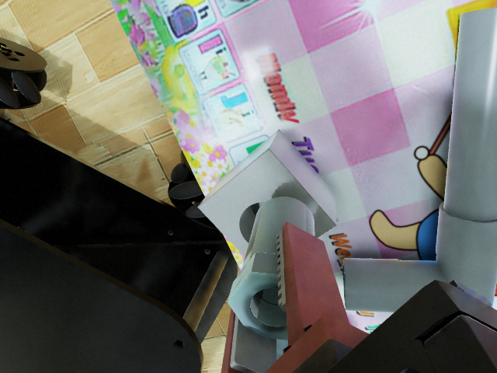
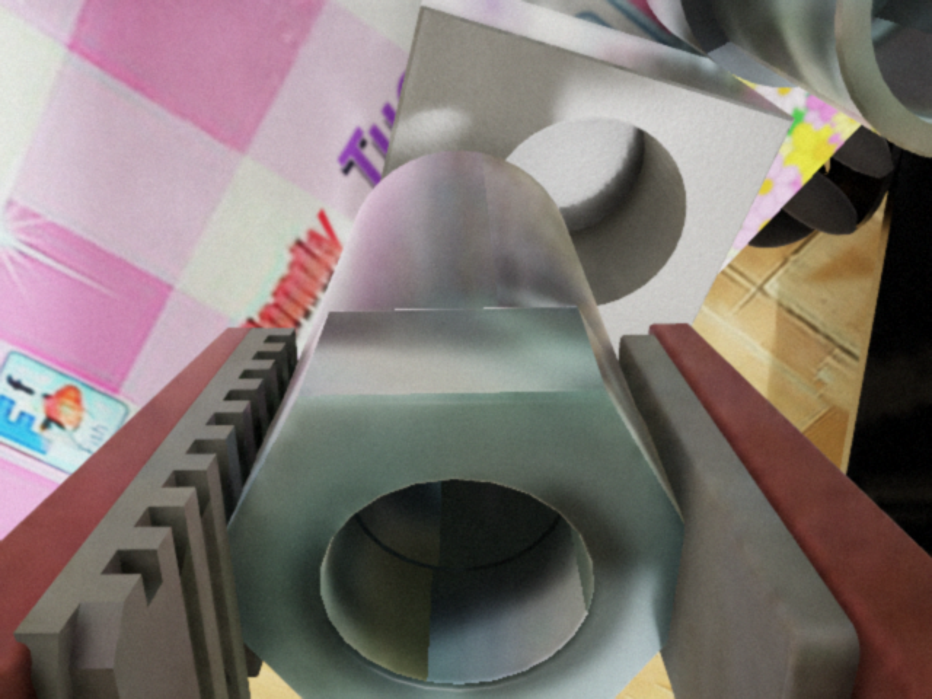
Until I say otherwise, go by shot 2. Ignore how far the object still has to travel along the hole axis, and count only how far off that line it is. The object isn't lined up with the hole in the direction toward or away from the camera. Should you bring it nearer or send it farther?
Farther
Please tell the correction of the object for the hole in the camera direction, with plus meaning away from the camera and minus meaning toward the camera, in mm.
+6.8 mm
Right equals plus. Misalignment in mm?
-20.5 mm
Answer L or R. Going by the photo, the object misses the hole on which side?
L
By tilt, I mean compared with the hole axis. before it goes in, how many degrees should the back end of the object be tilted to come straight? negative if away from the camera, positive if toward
-4°
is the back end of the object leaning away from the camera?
no
